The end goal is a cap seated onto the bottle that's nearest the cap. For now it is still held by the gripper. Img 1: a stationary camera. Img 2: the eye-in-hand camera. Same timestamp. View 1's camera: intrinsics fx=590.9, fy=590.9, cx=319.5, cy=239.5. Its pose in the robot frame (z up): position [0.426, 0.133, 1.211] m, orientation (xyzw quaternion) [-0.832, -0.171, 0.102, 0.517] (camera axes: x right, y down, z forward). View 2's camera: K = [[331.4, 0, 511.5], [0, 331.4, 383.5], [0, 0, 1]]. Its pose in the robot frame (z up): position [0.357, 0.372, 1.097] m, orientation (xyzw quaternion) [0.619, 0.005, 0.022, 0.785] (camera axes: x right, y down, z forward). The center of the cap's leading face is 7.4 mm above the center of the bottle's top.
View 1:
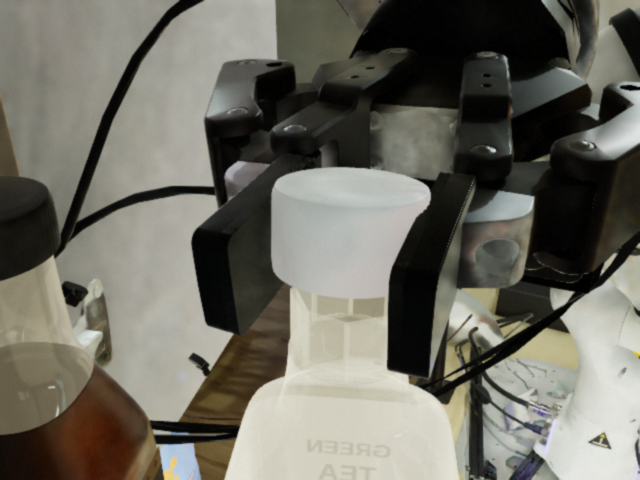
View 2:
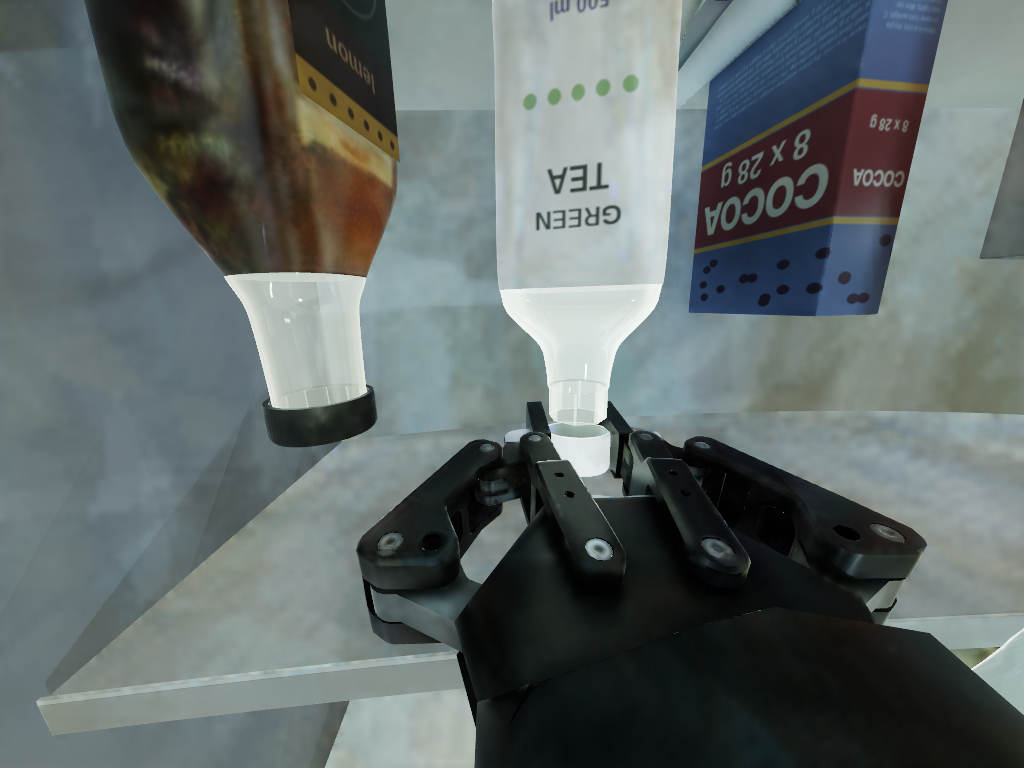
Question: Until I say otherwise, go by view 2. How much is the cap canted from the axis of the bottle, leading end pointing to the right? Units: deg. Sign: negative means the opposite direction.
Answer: 0
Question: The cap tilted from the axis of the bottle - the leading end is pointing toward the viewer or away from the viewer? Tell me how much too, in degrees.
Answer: 7° away
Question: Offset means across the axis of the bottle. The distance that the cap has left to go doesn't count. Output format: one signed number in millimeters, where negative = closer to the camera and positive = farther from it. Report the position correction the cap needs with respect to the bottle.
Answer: -2
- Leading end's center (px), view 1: (348, 266)
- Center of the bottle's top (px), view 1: (350, 292)
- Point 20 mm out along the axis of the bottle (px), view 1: (353, 203)
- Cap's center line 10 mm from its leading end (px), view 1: (350, 218)
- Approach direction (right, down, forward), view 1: [-0.01, 0.90, 0.44]
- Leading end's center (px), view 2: (576, 429)
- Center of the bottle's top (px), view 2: (577, 415)
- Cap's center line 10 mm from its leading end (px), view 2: (575, 450)
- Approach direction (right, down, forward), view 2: [-0.02, -0.97, -0.23]
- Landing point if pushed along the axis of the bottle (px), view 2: (576, 414)
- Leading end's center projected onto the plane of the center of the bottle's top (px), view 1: (346, 297)
